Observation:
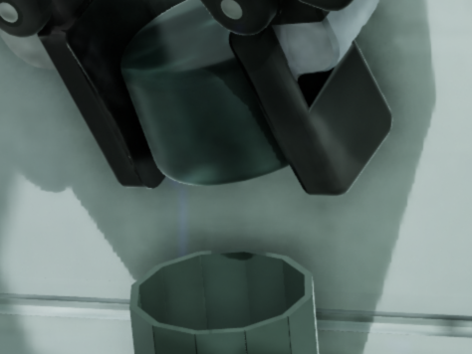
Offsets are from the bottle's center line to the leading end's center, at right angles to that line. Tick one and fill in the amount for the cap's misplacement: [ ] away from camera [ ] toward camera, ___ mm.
Away from camera, 15.4 mm
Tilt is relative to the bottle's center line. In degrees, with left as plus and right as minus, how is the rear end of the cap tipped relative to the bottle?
+13.9°
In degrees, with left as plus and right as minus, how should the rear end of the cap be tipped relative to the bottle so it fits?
-13.9°
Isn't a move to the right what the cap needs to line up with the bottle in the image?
No
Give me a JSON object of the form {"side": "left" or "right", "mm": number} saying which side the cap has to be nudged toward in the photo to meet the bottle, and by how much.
{"side": "left", "mm": 9.1}
